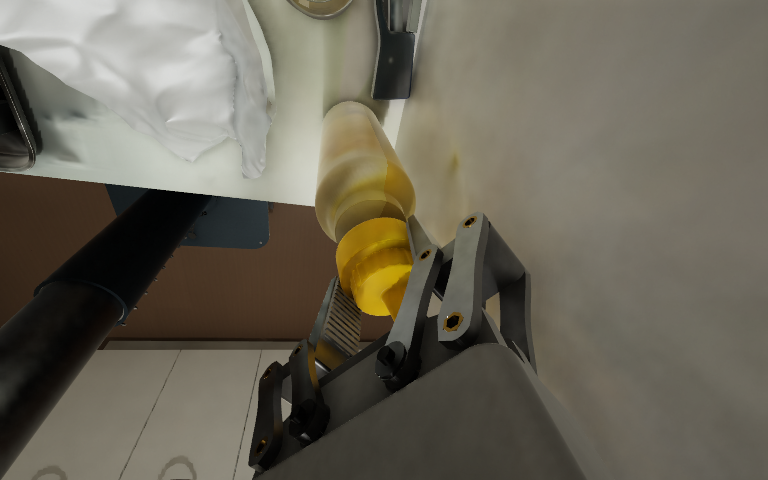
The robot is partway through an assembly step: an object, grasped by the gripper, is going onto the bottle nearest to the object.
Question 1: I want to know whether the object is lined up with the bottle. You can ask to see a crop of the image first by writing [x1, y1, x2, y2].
[290, 160, 460, 330]
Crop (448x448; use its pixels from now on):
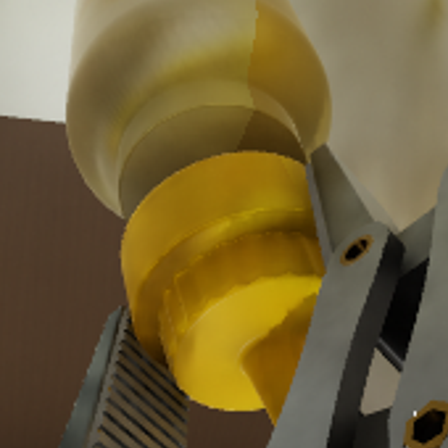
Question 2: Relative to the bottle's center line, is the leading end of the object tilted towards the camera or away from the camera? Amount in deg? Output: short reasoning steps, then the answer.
If it were straight, the object would be seen about 38° from end-on
It's seen about 44° from end-on
Its rear end leans 44 - 38 = 6° away from the camera, so its leading end points towards the camera
Answer: towards, 6 degrees
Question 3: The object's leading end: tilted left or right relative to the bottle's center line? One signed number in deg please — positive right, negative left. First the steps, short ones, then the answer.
Leading end at [231, 242]
30 mm back along its center line: [265, 334]
If it were straight, that would be at [249, 329]
The difference has a component of 14.5 px right
At about 4.74 px/mm, that's 14.5 / 4.74 = 3.1 mm
Its rear end leans asin(3.1 / 30) = 6° that way, so its leading end points left
Answer: -6
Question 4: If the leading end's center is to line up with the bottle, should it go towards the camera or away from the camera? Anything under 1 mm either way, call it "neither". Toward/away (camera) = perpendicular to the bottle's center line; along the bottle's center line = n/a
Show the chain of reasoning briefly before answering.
Leading end at [231, 242], bottle at [215, 191]
Gap along the axis ≈ 17.6 mm
Pushed straight on, it lands at [223, 201]
Its miss has a component of 12.1 px away from the camera
Scale that way ≈ 3.19 px/mm
Offset = 12.1 / 3.19 = 3.8 mm
Answer: towards
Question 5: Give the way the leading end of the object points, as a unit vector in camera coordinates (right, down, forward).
[-0.25, -0.62, 0.74]
